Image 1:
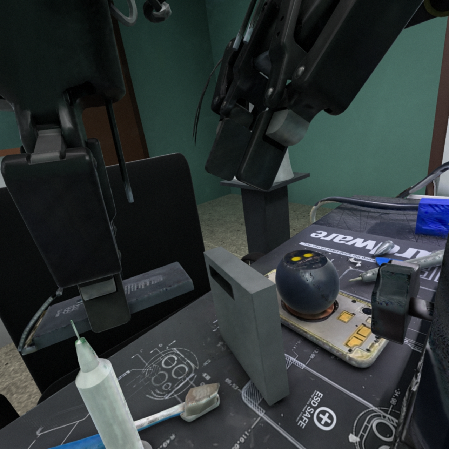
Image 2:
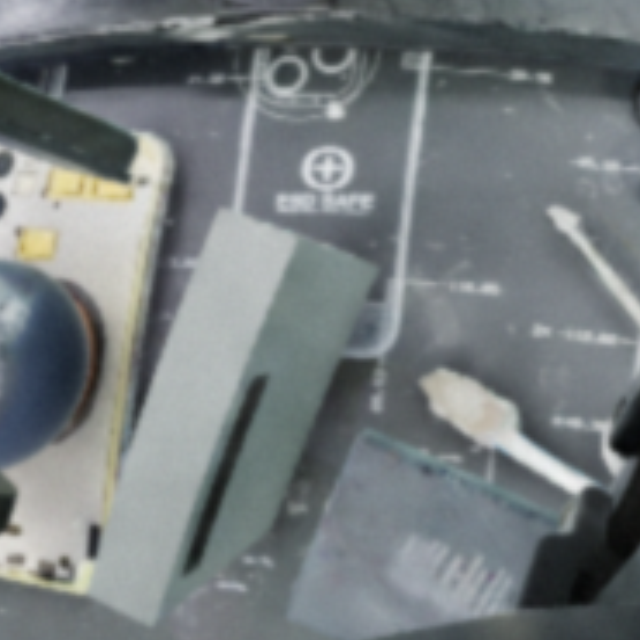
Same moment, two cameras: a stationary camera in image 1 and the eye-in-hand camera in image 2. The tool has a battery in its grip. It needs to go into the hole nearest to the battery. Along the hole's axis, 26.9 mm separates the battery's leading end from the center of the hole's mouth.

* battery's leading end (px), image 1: (186, 273)
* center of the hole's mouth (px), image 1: (220, 280)
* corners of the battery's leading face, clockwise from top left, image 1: (177, 260), (193, 278), (195, 289), (180, 269)
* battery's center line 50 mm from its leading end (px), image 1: (116, 298)
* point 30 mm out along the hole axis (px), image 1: (185, 293)
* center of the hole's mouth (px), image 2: (222, 477)
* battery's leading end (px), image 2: (319, 523)
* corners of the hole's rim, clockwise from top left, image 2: (249, 385), (266, 381), (200, 559), (181, 573)
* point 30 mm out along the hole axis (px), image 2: (342, 532)
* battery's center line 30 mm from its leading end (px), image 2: (456, 585)
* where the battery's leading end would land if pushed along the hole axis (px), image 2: (200, 469)
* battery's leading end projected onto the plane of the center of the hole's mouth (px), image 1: (218, 262)
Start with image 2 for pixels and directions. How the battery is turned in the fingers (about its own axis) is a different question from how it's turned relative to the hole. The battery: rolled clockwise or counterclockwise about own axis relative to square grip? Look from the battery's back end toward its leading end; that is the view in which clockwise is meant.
counterclockwise
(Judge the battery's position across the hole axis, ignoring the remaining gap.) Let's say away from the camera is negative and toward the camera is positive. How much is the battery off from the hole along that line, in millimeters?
+19.2 mm
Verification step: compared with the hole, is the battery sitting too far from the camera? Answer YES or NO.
NO
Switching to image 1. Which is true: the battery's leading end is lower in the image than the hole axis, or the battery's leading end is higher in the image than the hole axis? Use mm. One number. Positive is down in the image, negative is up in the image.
-13.8
